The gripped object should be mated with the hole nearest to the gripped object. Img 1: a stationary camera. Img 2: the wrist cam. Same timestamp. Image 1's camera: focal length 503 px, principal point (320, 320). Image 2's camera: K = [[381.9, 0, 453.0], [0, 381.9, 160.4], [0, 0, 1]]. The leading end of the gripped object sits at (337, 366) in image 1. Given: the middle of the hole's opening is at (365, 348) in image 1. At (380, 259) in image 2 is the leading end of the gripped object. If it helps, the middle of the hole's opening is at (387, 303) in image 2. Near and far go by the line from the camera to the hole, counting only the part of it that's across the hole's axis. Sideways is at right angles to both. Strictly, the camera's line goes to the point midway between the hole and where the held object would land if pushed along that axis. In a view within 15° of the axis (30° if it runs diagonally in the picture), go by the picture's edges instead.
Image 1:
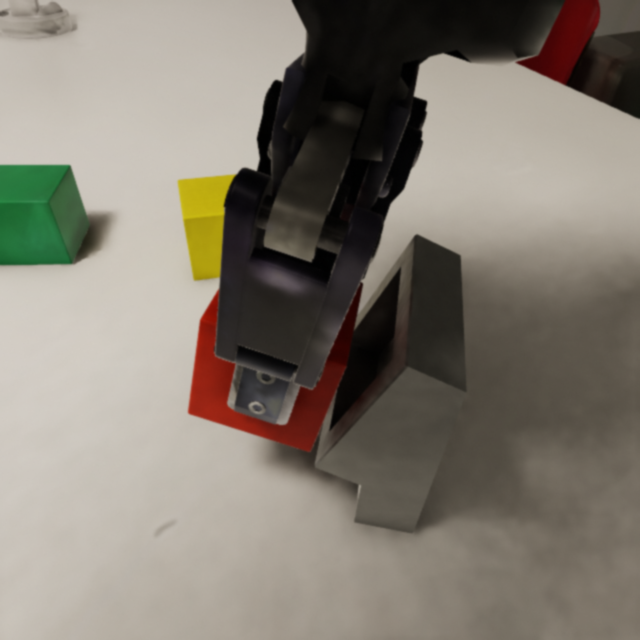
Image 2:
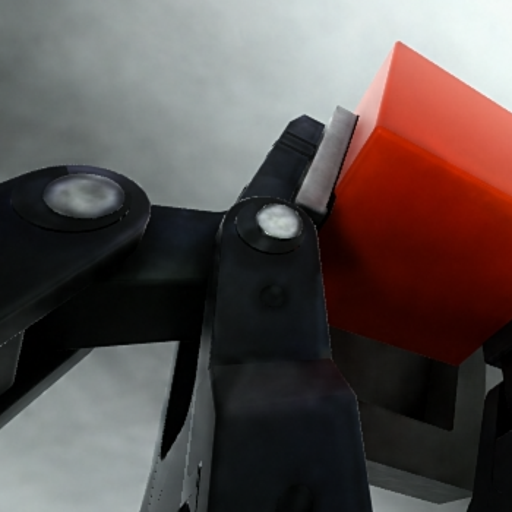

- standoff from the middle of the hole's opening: 7 mm
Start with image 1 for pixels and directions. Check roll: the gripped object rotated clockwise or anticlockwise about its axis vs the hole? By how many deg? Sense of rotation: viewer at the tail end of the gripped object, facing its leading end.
anticlockwise, 5°
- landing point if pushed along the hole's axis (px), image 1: (354, 373)
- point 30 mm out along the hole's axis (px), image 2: (442, 251)
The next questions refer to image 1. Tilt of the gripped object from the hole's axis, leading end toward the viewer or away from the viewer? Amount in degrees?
toward, 8°
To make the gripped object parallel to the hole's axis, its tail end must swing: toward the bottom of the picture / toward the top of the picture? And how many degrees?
up, 6°
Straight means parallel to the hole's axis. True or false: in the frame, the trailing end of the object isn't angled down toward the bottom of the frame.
False
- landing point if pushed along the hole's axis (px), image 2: (369, 271)
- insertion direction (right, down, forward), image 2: [-0.53, 0.63, 0.57]
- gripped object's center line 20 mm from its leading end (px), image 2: (417, 212)
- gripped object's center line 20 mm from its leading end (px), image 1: (288, 350)
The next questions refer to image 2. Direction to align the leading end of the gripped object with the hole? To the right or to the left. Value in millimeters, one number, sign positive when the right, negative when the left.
10
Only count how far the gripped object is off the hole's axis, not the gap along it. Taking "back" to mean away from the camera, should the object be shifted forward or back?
forward
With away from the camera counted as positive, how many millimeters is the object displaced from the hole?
3 mm
